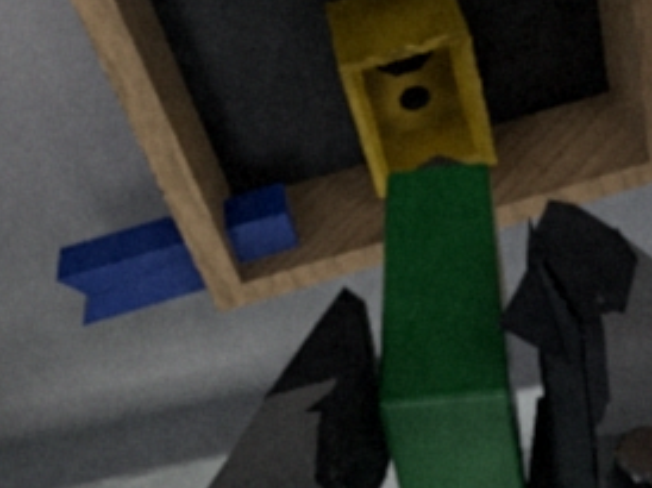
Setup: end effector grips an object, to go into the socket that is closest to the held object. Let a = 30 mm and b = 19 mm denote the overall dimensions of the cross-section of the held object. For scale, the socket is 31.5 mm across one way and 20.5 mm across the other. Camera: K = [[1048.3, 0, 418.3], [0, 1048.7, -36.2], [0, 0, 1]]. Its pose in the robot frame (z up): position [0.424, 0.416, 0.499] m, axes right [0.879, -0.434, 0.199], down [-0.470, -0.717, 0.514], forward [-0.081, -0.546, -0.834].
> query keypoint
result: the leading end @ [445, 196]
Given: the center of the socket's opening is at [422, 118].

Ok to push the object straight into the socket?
Not yet. Tilt the object's tail end 10° right and 5° to the far side, pivoting on its leading end. Turn it 4° counterclockwise, as seen from its tail end. Then guide it straight in.
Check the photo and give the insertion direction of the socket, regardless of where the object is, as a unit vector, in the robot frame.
[0.00, 0.00, -1.00]
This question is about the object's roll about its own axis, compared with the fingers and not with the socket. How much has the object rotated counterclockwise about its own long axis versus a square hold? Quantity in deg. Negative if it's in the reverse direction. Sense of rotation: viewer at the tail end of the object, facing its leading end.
-1
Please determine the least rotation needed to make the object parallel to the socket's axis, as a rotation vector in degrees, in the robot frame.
[7, 9, 0]
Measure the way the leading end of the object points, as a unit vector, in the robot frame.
[0.16, -0.12, -0.98]
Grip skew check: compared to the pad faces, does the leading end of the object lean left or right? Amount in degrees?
1° right
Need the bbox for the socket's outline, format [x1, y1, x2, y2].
[352, 42, 485, 188]
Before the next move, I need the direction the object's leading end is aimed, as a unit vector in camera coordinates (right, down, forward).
[-0.01, -0.49, 0.87]
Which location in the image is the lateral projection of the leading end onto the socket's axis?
[446, 194]
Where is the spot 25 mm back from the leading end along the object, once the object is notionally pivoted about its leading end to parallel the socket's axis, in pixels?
[477, 298]
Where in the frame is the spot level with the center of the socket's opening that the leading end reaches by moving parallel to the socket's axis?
[421, 120]
